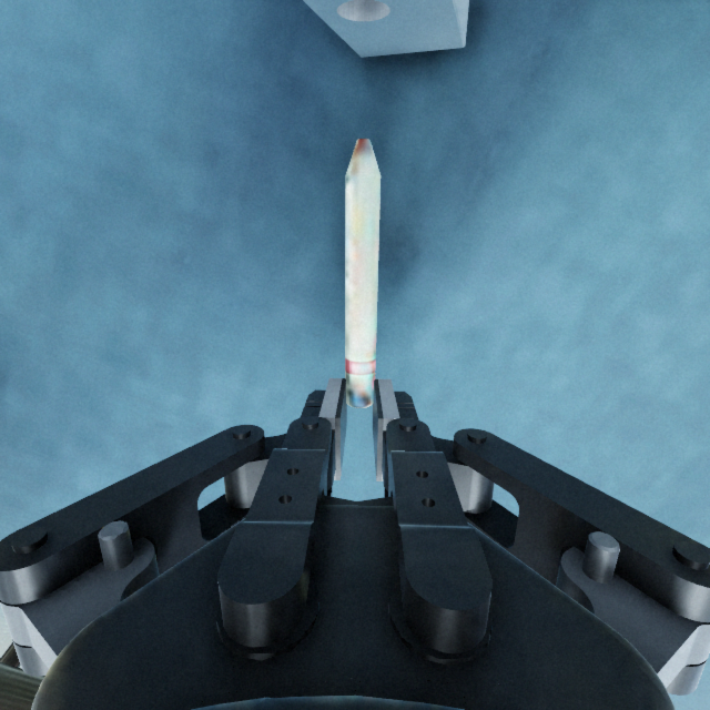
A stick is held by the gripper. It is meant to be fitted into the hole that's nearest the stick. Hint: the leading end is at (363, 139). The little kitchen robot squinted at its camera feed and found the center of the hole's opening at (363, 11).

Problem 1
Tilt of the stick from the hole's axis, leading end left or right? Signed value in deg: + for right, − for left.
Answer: 0
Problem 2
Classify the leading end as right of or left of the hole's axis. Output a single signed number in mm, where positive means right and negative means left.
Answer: 0.4
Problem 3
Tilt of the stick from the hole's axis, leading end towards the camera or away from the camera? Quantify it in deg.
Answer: 5 degrees away
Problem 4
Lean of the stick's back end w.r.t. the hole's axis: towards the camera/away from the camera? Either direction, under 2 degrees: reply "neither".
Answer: Towards
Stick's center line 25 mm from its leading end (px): (362, 221)
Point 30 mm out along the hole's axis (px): (362, 130)
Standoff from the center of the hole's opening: 32.3 mm
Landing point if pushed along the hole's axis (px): (365, 13)
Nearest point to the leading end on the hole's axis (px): (362, 138)
